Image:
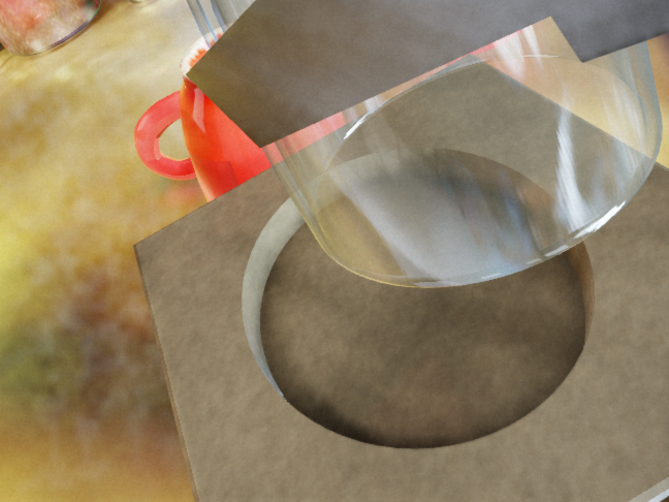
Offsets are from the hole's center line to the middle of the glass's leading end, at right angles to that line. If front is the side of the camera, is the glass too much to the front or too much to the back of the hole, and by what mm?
Too much to the back, 21.3 mm.
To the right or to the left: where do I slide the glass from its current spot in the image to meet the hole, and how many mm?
To the left, 16.7 mm
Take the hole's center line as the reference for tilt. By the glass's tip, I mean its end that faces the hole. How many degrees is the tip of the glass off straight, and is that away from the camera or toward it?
7°, toward the camera
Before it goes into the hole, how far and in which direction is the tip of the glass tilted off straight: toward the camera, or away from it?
7° toward the camera
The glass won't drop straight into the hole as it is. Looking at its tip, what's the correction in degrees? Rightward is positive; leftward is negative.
-12°
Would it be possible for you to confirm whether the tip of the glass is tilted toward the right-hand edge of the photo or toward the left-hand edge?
It is tilted toward the right-hand edge.
